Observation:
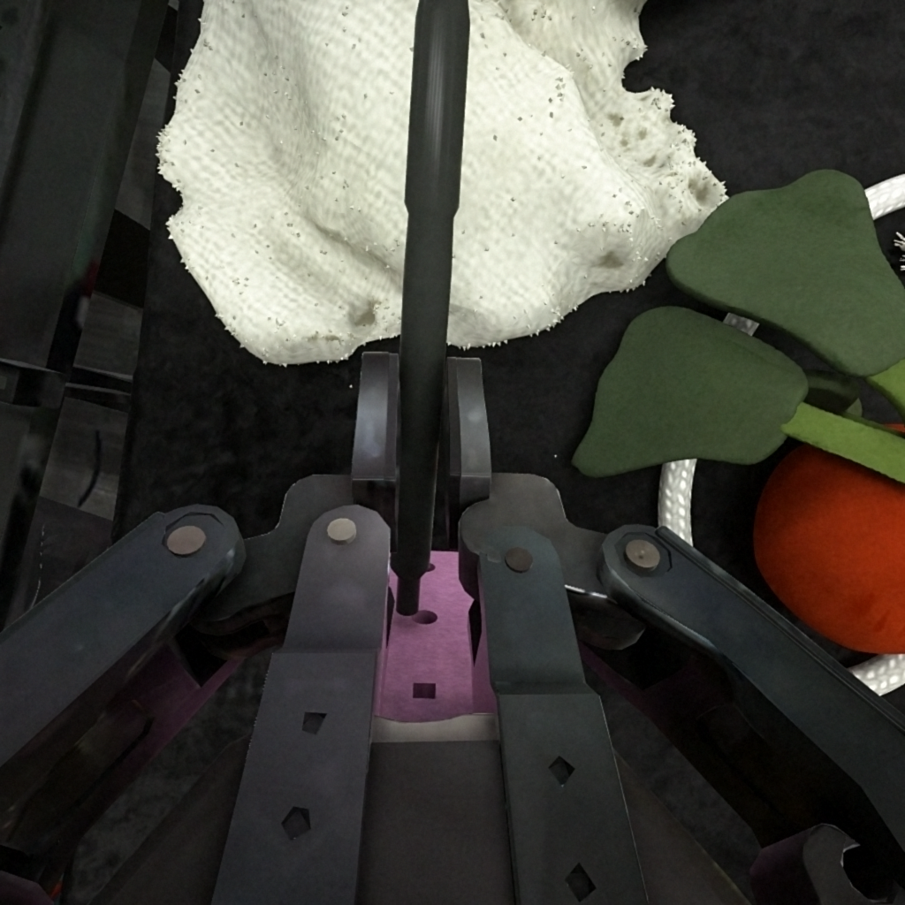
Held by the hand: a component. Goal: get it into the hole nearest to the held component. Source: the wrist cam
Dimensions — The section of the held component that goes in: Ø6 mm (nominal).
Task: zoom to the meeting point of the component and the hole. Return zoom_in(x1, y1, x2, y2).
zoom_in(310, 480, 520, 690)
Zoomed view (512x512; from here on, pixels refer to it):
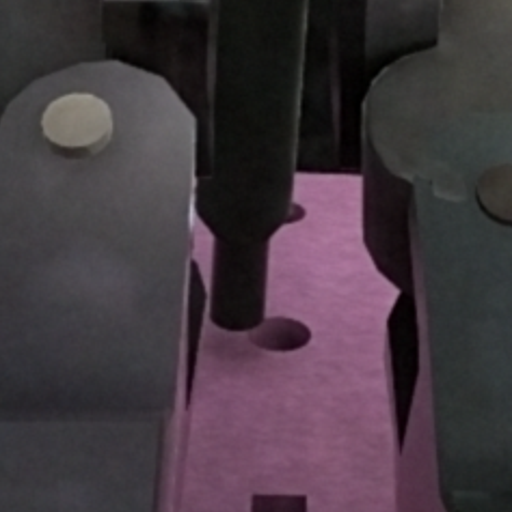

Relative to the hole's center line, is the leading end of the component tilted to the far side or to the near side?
Far side

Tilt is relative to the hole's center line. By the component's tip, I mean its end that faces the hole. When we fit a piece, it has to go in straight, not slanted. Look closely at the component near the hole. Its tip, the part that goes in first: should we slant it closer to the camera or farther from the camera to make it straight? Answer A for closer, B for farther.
A

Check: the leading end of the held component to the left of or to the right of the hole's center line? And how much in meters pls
0.0047 m left

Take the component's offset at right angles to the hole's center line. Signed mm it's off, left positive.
4.7 mm

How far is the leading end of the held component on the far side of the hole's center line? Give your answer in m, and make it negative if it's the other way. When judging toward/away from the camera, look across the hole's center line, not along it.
-0.0032

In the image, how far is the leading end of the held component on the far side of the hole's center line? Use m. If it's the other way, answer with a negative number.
-0.0032

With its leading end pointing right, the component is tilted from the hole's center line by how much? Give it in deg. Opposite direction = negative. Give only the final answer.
-0.5

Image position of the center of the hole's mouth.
[279, 333]

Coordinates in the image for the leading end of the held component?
[236, 313]

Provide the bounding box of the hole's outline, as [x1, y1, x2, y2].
[247, 316, 311, 351]

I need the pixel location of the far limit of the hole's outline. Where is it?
[279, 316]

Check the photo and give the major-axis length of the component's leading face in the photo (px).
57

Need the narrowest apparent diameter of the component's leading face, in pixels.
34

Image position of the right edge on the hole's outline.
[311, 335]

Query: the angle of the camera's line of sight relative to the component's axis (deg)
53.9

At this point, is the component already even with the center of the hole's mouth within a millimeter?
No

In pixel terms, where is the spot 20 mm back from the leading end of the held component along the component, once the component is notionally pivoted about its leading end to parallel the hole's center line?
[246, 139]

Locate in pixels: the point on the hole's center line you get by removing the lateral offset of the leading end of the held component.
[281, 300]

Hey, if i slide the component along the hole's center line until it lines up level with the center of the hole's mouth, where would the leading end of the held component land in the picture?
[234, 348]
